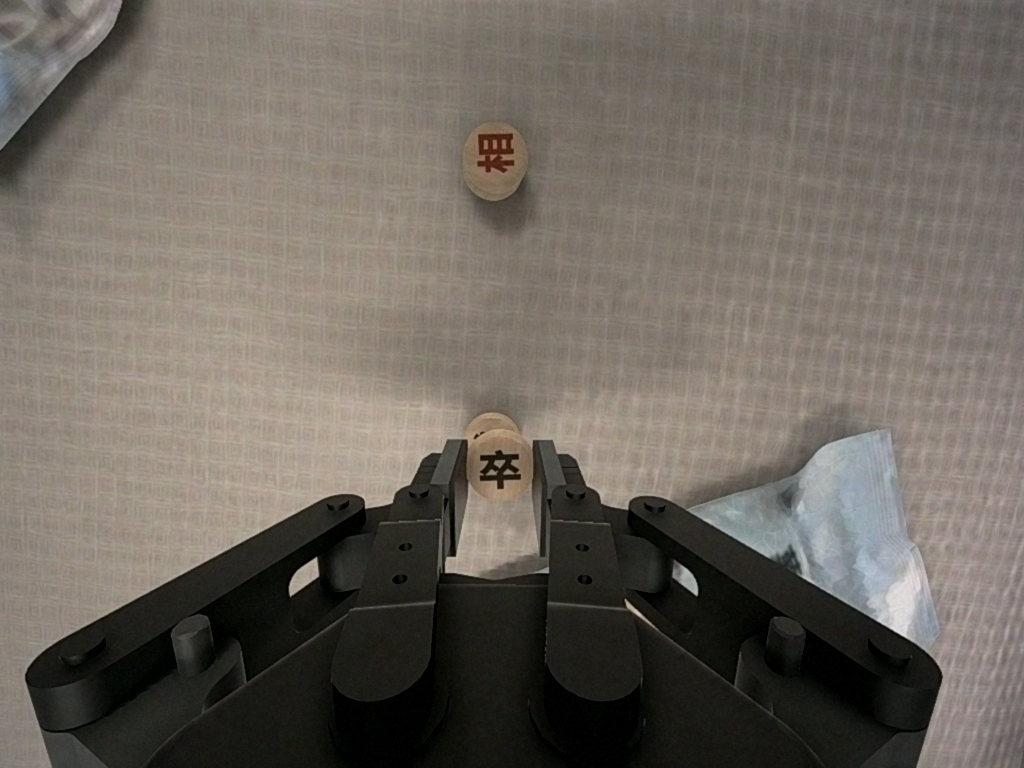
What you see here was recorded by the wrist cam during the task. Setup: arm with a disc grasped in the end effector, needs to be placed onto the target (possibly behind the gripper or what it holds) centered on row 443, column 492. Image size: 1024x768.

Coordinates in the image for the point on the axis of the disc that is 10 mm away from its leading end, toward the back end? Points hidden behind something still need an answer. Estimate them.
(500, 469)
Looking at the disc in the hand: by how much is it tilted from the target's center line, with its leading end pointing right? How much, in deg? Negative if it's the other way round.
+1.2
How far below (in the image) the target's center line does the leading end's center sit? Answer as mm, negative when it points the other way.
-2
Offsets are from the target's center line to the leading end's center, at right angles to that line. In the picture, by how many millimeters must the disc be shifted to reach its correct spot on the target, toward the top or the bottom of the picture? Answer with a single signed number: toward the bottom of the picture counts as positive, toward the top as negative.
+2 mm
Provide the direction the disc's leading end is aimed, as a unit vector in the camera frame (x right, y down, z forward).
[-0.01, -0.15, 0.99]
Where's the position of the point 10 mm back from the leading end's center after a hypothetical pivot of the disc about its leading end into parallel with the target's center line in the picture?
(500, 468)
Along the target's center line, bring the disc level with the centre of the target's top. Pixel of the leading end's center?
(500, 438)
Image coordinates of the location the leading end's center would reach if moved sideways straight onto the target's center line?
(491, 466)
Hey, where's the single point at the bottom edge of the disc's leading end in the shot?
(500, 490)
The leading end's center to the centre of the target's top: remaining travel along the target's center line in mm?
30 mm
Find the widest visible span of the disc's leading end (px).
65
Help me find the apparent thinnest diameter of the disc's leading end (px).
62
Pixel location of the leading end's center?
(500, 459)
